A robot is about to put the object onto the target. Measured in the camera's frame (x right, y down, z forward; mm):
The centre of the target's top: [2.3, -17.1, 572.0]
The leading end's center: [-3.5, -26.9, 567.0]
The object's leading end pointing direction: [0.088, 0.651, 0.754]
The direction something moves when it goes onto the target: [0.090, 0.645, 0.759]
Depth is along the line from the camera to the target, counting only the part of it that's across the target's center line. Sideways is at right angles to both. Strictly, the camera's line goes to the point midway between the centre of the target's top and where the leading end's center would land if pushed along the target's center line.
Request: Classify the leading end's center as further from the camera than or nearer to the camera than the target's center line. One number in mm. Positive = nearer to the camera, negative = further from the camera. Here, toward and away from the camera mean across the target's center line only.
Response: -4.6
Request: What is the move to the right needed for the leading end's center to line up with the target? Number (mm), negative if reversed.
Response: 4.4
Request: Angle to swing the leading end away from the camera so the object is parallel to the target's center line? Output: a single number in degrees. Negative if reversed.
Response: 0
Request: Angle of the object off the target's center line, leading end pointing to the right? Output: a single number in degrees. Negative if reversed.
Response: 0
